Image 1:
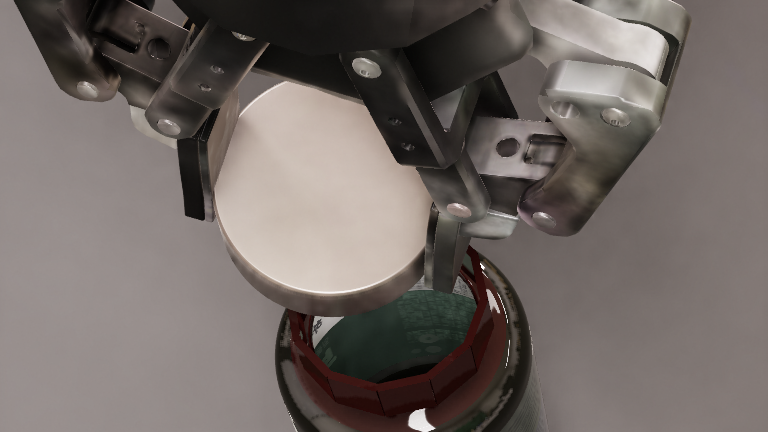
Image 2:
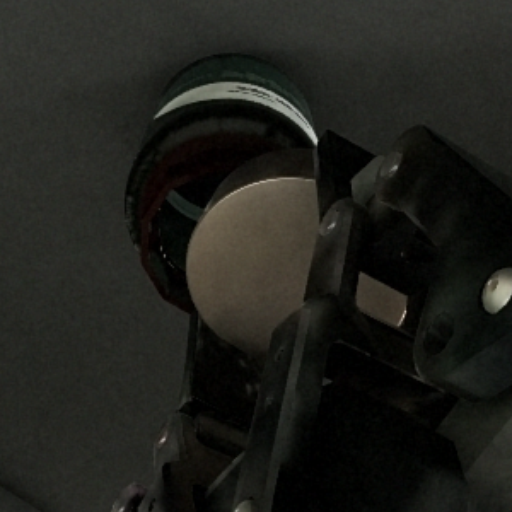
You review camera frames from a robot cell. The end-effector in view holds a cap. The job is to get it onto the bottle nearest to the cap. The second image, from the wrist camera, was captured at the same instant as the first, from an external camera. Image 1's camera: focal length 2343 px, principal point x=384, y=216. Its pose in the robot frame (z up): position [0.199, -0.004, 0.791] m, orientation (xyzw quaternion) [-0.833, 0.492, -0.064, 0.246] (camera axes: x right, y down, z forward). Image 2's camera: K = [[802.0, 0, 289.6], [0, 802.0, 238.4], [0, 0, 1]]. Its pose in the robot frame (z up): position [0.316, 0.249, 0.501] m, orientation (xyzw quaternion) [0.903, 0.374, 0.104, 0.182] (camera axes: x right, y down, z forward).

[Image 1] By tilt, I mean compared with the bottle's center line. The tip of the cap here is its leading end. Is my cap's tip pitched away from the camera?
Yes.
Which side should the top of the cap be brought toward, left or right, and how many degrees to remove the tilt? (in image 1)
Left, 4°
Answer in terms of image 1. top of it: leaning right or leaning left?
right
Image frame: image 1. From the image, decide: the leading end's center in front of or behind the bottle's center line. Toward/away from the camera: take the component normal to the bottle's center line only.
behind
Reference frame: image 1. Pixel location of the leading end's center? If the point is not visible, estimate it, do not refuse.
x=334, y=206
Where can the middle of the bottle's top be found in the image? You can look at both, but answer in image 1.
x=386, y=297
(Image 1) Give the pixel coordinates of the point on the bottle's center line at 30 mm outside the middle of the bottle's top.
x=368, y=238
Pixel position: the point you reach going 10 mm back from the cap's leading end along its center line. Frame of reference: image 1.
x=332, y=192
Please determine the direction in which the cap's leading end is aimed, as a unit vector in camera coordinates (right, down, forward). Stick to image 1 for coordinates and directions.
[0.02, 0.32, 0.95]
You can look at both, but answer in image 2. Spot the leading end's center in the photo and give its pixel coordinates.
x=305, y=245
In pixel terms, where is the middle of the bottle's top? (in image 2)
x=227, y=247
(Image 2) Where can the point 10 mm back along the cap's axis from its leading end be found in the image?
x=300, y=264
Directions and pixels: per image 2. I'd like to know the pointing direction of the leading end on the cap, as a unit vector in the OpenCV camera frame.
[0.14, -0.46, 0.88]
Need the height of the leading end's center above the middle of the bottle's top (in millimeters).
12.3 mm
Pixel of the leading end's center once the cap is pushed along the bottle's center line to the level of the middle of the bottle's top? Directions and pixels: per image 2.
x=302, y=227
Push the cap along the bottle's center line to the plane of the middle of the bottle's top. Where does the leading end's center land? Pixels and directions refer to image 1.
x=341, y=231
